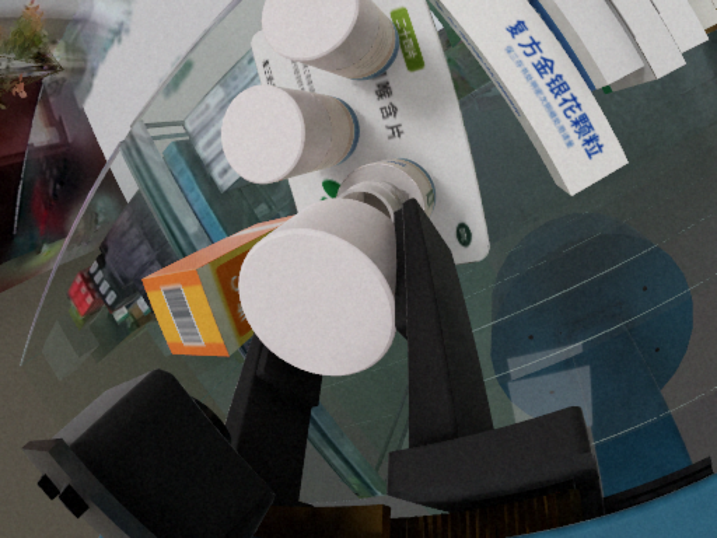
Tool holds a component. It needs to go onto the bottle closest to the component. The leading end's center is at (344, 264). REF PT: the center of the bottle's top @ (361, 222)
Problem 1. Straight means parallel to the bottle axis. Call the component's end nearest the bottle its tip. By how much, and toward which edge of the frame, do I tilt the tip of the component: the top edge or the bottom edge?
4.3° toward the bottom edge
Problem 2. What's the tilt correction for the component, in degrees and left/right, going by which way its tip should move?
3.2° right
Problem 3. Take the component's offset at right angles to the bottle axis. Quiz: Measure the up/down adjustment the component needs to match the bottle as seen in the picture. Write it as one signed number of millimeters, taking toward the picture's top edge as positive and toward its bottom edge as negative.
+4.3 mm
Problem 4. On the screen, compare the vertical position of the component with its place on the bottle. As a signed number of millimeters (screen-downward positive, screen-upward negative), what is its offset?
+4.3 mm
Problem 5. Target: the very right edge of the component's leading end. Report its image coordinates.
(413, 271)
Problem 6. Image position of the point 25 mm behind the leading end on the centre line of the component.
(313, 308)
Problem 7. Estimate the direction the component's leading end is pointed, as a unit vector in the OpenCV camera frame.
[0.27, -0.42, 0.87]
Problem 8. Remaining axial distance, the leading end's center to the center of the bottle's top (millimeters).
33.6 mm
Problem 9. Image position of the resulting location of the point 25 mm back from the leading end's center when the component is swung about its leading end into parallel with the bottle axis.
(307, 300)
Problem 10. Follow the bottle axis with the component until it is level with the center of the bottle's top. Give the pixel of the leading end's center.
(377, 234)
